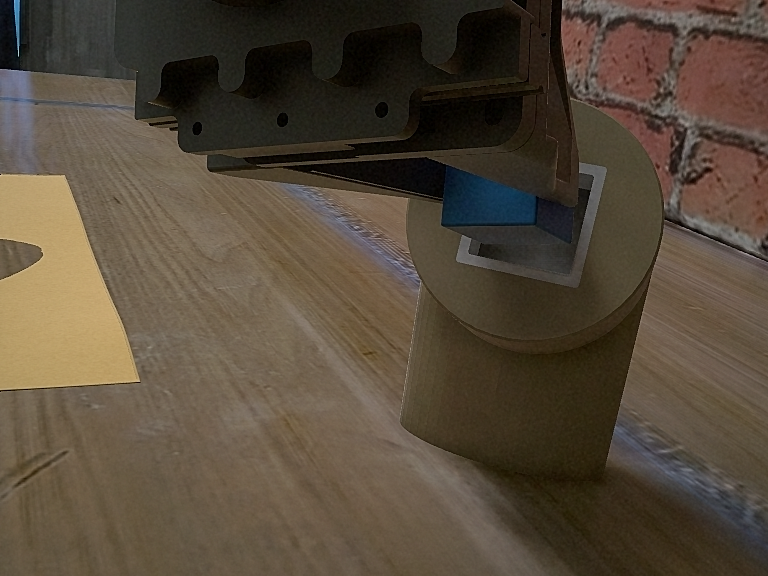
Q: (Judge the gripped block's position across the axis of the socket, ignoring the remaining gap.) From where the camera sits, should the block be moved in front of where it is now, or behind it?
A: in front
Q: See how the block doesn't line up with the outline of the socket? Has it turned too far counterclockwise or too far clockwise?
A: counterclockwise
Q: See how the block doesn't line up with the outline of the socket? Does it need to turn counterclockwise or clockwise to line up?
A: clockwise
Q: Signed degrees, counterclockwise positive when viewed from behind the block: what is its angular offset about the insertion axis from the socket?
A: +9
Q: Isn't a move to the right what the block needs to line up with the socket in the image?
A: No
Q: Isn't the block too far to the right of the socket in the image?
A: Yes
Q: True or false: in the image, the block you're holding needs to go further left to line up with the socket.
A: True
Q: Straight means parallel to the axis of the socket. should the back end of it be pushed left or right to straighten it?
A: right
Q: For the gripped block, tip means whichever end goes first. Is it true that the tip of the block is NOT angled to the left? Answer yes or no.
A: yes
